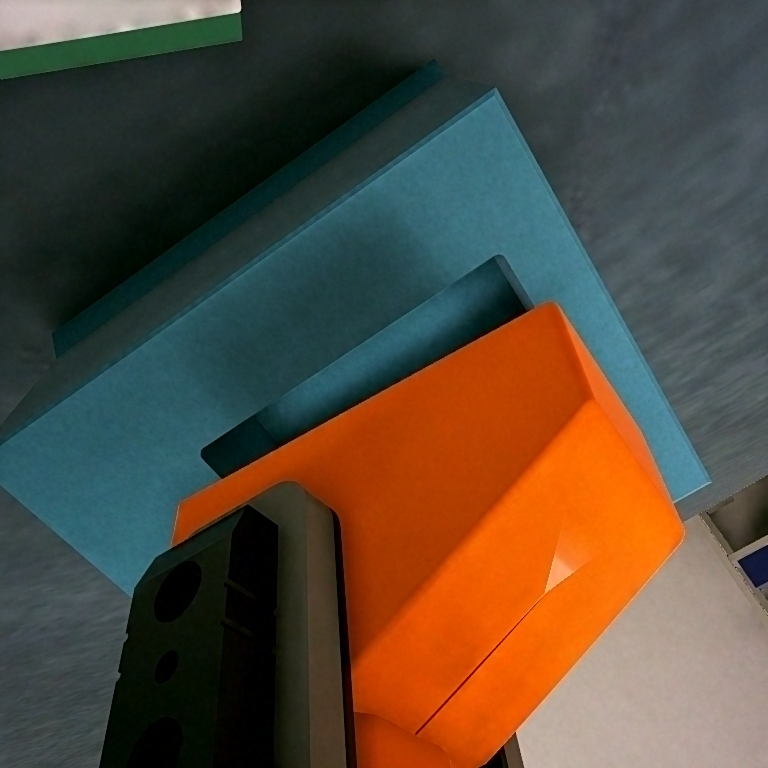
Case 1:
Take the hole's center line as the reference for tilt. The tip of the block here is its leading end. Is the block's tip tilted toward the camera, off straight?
Yes.
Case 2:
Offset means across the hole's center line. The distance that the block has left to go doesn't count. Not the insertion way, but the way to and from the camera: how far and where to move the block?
6.2 mm farther from the camera
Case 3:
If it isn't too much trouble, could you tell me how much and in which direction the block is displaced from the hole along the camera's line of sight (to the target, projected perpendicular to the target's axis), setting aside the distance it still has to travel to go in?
6.2 mm toward the camera
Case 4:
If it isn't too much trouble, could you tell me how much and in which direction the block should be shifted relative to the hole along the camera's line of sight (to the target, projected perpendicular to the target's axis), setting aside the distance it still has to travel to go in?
6.2 mm away from the camera
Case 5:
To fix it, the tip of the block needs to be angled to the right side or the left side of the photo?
It needs to be angled to the left side.
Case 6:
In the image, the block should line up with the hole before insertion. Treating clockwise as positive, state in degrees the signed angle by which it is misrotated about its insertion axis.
-2°
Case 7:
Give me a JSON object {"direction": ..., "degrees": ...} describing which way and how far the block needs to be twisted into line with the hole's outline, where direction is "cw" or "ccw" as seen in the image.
{"direction": "cw", "degrees": 2}
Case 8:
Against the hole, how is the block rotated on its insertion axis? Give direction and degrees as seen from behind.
Anticlockwise 2°
